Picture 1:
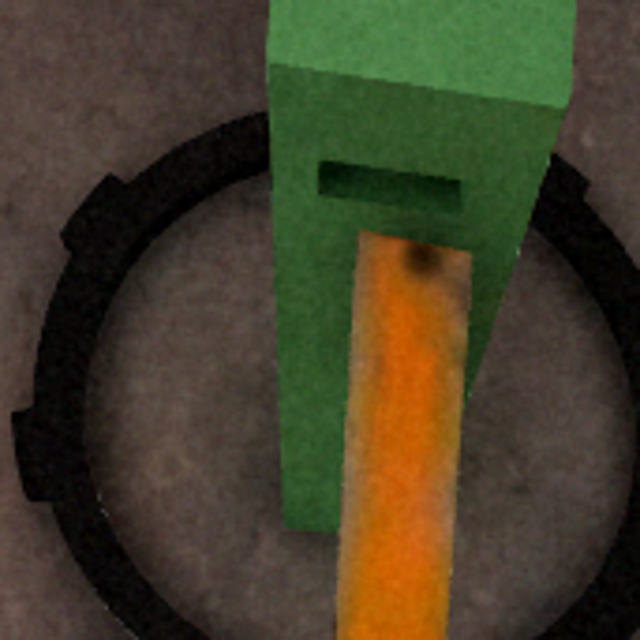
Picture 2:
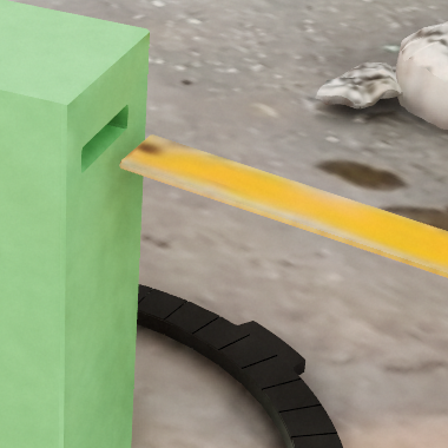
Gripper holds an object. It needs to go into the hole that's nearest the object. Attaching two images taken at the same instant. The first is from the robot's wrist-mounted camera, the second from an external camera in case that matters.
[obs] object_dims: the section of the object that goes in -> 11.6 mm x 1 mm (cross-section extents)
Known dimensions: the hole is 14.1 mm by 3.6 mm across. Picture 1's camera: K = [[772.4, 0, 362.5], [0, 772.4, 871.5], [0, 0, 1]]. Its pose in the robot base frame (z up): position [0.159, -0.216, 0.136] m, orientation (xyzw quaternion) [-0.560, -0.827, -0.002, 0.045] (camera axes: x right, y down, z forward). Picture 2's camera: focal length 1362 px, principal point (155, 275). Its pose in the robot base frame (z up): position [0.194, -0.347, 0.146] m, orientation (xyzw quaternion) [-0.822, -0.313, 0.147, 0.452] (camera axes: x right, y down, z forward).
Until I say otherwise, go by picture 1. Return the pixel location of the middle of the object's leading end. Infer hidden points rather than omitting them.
(415, 243)
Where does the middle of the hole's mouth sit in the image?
(392, 188)
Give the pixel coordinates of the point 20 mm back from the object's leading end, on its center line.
(403, 456)
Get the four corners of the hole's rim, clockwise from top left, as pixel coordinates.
(317, 159), (471, 181), (463, 216), (316, 195)
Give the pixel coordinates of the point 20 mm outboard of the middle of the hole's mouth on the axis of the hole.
(378, 394)
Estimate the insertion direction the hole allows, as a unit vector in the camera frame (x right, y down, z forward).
[0.07, -1.00, 0.05]
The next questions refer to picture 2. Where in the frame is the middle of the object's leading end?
(134, 150)
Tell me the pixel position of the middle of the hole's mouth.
(105, 137)
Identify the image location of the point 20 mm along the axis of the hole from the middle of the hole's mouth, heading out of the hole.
(256, 173)
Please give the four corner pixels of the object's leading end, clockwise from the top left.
(118, 160), (150, 133), (149, 140), (117, 168)
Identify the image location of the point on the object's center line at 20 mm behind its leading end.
(283, 198)
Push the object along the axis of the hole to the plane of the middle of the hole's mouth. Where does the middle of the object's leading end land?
(113, 145)
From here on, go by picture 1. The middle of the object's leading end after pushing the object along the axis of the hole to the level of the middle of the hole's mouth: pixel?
(417, 214)
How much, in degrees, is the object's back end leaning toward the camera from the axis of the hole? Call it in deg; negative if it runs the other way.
-6
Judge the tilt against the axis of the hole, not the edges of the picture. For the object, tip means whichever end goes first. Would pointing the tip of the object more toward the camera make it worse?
Yes
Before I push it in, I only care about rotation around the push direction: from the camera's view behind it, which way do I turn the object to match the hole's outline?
Counterclockwise
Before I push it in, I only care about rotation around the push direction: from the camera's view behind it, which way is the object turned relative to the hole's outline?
Clockwise
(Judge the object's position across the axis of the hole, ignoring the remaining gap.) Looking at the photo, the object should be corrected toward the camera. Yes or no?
Yes
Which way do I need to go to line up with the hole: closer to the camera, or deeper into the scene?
Closer to the camera.
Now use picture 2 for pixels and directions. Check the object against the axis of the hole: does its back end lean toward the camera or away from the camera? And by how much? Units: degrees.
4° away
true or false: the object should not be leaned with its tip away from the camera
false
